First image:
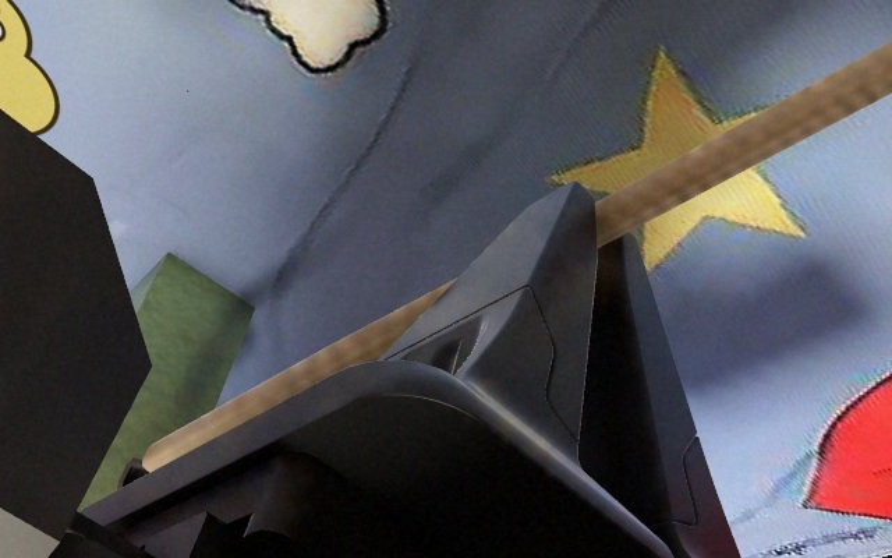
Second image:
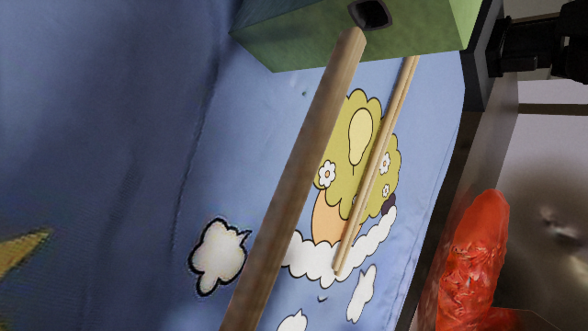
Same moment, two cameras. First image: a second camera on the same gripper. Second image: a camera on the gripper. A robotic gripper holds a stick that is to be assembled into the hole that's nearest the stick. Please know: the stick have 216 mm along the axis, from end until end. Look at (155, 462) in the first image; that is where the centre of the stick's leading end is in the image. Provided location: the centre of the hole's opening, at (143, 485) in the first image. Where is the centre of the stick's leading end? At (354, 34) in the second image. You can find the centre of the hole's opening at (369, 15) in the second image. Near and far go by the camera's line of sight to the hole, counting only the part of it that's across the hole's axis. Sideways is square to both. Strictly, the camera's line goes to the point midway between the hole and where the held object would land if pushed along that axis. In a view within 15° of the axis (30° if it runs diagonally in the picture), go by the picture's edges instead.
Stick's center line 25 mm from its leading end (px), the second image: (323, 111)
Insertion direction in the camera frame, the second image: [0.37, -0.92, 0.15]
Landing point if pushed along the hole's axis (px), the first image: (145, 469)
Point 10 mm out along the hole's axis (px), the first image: (165, 468)
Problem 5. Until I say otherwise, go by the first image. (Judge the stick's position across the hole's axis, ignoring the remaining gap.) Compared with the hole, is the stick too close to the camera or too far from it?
Too far
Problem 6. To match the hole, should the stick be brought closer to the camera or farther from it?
Closer
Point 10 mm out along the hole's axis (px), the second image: (357, 47)
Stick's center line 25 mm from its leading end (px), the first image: (216, 429)
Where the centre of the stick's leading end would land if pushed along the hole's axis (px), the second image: (360, 20)
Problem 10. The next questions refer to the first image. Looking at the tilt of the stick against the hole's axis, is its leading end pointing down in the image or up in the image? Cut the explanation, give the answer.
Up
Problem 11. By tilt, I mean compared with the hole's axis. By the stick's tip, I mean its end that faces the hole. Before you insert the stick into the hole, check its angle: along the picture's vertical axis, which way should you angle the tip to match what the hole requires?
Down
